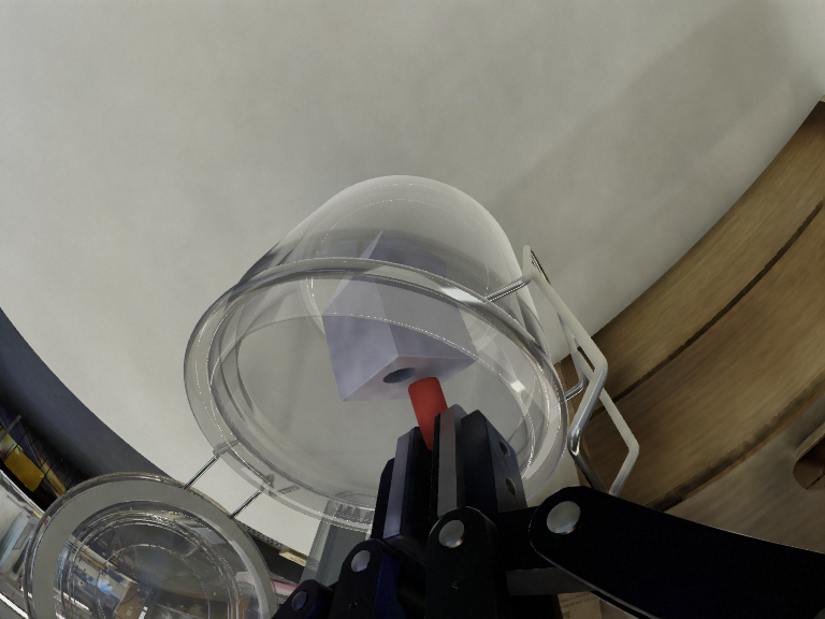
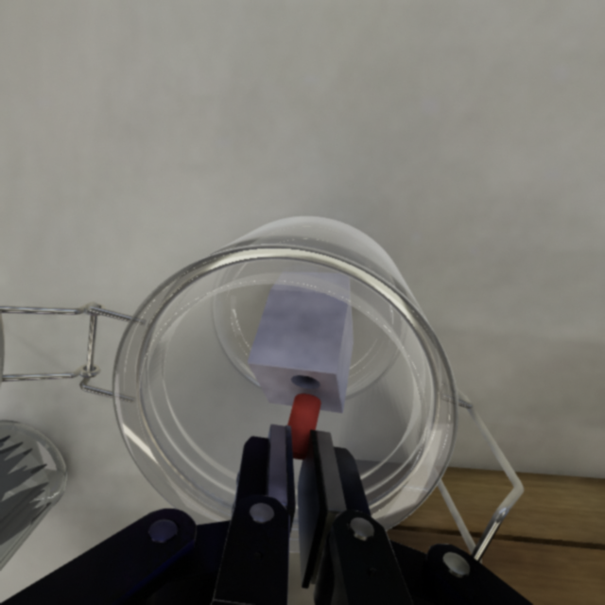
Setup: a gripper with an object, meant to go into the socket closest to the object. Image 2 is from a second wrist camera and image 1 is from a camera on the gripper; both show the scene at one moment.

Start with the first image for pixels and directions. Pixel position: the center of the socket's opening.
[400, 375]

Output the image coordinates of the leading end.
[422, 383]

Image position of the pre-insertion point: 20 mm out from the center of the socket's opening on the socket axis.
[422, 443]

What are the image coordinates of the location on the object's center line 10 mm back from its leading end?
[433, 414]

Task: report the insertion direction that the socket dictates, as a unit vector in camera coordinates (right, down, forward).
[-0.30, -0.83, 0.48]

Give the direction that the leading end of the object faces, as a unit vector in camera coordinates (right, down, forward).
[-0.30, -0.83, 0.48]

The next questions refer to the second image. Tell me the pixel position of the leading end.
[308, 398]

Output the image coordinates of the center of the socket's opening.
[305, 382]

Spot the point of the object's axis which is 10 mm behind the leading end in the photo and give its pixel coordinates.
[302, 426]

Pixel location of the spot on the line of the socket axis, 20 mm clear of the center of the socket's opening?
[292, 442]

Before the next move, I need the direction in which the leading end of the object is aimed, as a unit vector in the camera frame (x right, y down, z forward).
[0.21, -0.80, 0.57]

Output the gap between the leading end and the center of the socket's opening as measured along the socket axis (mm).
3 mm

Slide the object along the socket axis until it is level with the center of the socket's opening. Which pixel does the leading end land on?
[309, 391]

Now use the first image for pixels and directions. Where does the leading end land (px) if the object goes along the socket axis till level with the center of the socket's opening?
[419, 375]

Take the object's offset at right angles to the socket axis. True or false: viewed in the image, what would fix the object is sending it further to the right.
False

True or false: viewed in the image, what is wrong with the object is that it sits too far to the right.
True

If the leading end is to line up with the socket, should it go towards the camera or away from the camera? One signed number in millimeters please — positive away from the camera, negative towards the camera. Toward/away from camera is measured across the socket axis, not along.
-5
